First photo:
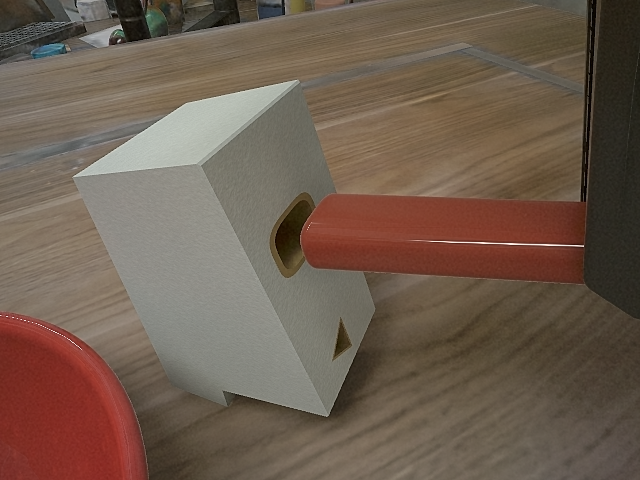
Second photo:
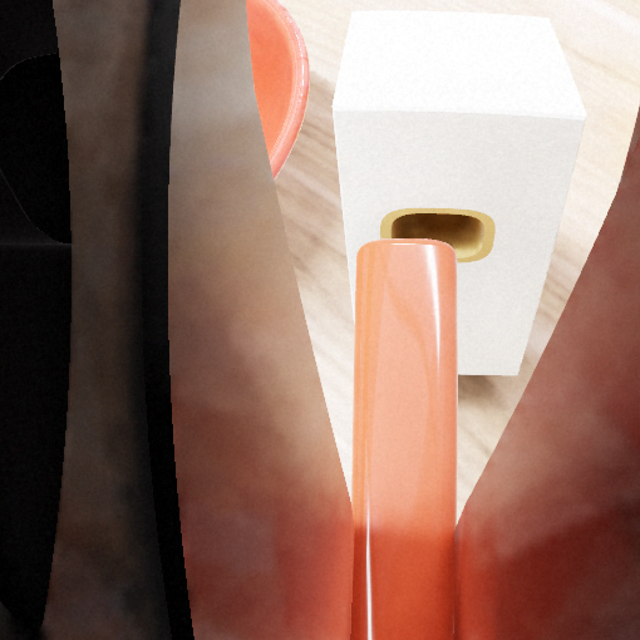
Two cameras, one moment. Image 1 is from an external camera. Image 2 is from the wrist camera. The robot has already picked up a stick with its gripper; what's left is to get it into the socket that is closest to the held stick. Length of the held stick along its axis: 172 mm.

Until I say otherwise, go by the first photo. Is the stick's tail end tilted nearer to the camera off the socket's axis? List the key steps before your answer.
If it were straight, the stick would be seen about 59° from end-on
It's seen about 62° from end-on
Its tail end leans 62 - 59 = 3° further from the camera, so its leading end points nearer to the camera
Final answer: No
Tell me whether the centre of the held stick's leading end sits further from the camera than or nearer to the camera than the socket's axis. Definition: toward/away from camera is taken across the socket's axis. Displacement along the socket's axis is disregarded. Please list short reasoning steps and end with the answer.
The first photo: leading end at (312, 229), socket at (297, 233)
The second photo: leading end at (406, 250), socket at (437, 236)
Let g be the gap along the axis, d the offset away from the first photo's camera, and s the offset downward in the first photo
s ≈ -1.1 mm
In the first photo it looks 3.9 mm out along the axis: 0.83 g + 0.55 d = 3.9
In the second photo it looks -6.4 mm across the axis (right is positive): 0.76 d - 0.65 s = -6.4
Solving: g = 10.9 mm, d = -9.4 mm
Final answer: Nearer
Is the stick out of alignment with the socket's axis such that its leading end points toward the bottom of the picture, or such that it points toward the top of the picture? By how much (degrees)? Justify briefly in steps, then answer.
Leading end at (312, 229)
50 mm back along its center line: (534, 241)
If it were straight, that would be at (534, 229)
The difference has a component of 12.3 px toward the bottom of the picture
At about 5.11 px/mm, that's 12.3 / 5.11 = 2.4 mm
Its tail end leans asin(2.4 / 50) = 3° that way, so its leading end points toward the top of the picture
Final answer: Up, 3°
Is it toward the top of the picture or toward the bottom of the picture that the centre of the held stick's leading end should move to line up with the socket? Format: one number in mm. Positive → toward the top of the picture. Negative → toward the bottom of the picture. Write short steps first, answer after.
Leading end at (312, 229), socket at (297, 233)
Gap along the axis ≈ 10.9 mm
Pushed straight in, it lands at (277, 229)
Its miss has a component of 4.1 px toward the top of the picture
Scale that way ≈ 3.66 px/mm
Offset = 4.1 / 3.66 = 1.1 mm
Final answer: -1.1
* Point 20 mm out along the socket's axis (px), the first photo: (361, 234)
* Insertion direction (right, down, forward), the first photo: [-0.86, -0.01, 0.51]
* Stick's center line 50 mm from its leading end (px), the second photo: (404, 488)
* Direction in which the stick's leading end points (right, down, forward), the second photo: [0.03, -0.87, 0.49]
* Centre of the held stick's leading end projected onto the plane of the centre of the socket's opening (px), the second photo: (407, 214)
